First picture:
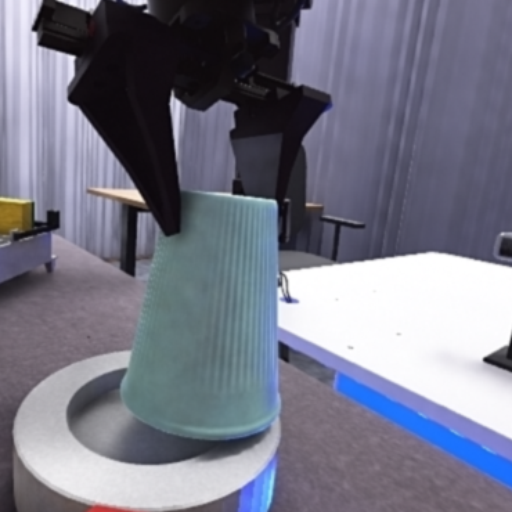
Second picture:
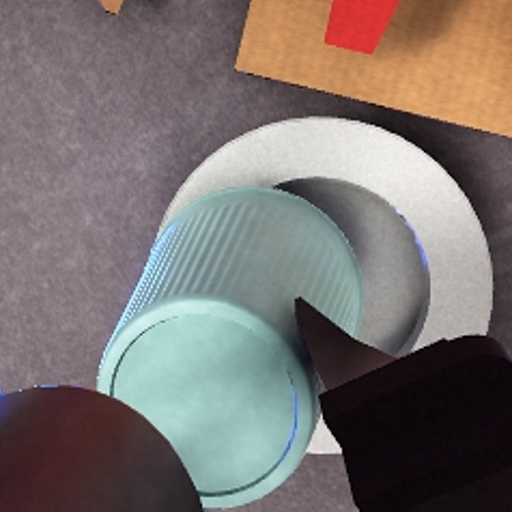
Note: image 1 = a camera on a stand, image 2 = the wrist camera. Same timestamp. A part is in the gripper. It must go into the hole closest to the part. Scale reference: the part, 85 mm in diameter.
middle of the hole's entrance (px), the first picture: [153, 405]
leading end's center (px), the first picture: [200, 393]
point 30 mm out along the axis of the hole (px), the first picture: [156, 352]
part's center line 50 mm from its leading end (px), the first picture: [210, 303]
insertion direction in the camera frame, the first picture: [-0.08, 0.98, 0.20]
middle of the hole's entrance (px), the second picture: [316, 288]
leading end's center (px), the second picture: [251, 294]
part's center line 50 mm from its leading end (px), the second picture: [233, 334]
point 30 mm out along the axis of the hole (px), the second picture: [317, 303]
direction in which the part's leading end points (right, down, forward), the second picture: [0.16, -0.13, 0.98]
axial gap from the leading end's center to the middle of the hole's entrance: 6 mm
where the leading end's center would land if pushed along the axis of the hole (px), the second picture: [252, 291]
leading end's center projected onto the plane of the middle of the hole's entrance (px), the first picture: [199, 403]
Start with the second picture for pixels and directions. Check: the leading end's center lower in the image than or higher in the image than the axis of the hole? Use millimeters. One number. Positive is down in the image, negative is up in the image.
2
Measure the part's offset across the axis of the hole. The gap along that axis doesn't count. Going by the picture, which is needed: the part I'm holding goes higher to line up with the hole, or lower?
higher
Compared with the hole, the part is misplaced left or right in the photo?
Left
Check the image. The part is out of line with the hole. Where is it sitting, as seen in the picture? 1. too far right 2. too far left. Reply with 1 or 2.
2
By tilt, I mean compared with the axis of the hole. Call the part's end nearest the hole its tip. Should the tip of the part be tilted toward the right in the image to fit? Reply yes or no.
no
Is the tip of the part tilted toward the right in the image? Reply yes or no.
yes
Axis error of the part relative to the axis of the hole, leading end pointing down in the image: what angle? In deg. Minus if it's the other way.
-4
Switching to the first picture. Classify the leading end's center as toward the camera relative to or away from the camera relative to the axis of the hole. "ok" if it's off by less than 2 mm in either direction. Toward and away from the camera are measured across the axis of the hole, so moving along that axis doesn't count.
away
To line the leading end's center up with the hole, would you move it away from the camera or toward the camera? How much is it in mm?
toward, 4 mm
